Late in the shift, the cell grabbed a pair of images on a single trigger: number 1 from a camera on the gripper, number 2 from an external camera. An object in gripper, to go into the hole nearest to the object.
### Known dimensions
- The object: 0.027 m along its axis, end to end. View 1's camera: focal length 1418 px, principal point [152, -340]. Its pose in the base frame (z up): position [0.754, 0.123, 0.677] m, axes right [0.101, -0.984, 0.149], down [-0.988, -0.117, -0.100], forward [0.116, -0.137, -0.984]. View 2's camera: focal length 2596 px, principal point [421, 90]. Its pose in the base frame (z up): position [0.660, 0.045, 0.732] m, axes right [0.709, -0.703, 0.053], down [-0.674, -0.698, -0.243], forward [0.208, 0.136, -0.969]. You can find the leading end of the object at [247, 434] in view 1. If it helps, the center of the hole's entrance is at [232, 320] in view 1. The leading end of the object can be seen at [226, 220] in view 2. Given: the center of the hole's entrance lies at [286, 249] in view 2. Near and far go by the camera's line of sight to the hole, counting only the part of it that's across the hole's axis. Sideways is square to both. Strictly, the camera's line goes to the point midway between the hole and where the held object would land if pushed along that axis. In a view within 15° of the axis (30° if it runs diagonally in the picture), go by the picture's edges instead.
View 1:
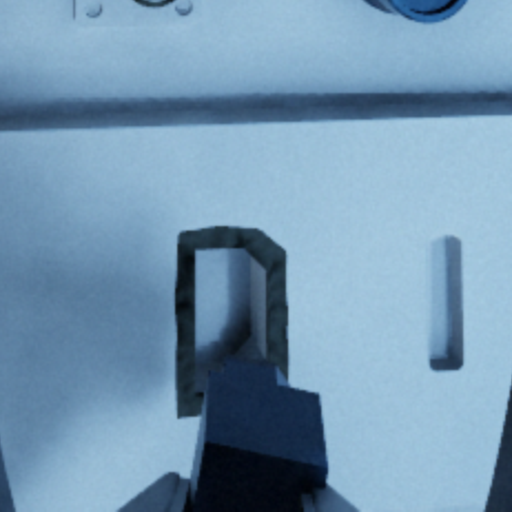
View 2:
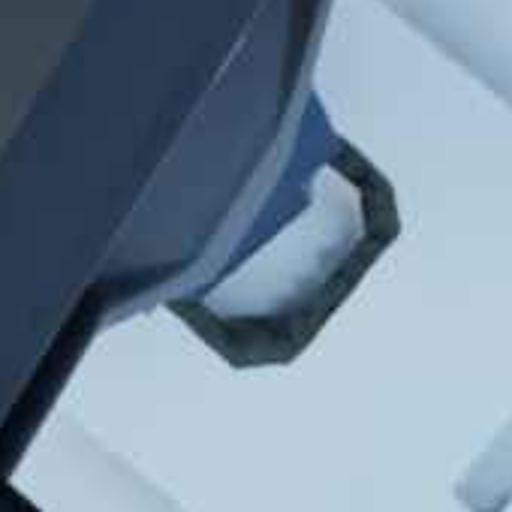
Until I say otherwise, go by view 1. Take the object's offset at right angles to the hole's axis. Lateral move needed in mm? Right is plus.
4.8 mm
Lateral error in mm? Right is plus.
-4.8 mm
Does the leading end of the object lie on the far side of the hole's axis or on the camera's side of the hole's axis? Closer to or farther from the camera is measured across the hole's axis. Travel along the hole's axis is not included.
far side
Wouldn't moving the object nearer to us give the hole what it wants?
Yes
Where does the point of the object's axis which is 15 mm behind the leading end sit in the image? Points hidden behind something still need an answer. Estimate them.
[247, 503]
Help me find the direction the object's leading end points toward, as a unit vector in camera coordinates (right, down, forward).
[0.07, 0.07, 1.00]
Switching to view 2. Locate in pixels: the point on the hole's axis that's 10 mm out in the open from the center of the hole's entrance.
[286, 229]
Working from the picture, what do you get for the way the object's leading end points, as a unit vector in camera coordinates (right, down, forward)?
[0.13, 0.35, 0.93]
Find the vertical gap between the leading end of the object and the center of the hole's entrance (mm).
22.3 mm
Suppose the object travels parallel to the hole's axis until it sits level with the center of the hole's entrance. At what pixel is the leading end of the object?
[231, 266]
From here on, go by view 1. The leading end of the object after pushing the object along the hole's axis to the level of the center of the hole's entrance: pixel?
[210, 359]
